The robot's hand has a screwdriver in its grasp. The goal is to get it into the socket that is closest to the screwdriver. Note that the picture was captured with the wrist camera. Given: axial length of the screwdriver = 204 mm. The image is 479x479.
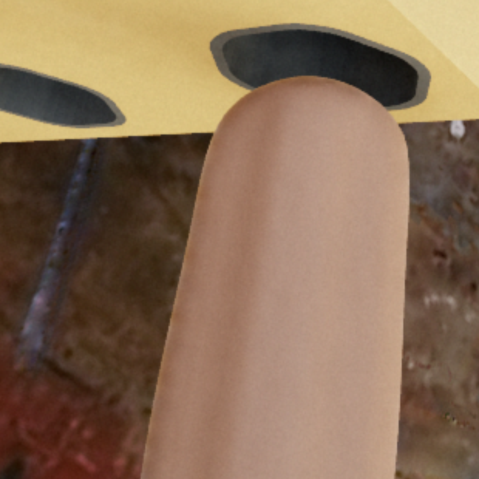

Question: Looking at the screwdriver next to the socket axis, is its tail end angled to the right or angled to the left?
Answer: right

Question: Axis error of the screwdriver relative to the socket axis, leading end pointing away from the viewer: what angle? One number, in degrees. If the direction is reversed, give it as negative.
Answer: 10.8

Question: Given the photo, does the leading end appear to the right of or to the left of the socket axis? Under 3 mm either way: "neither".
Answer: neither
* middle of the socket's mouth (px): (320, 73)
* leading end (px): (316, 106)
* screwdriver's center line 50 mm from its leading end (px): (275, 452)
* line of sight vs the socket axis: 68.8°
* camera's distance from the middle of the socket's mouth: 13.7 cm
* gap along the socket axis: 5.6 mm
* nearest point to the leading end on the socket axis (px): (315, 105)
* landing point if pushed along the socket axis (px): (322, 73)
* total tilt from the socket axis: 11.1°
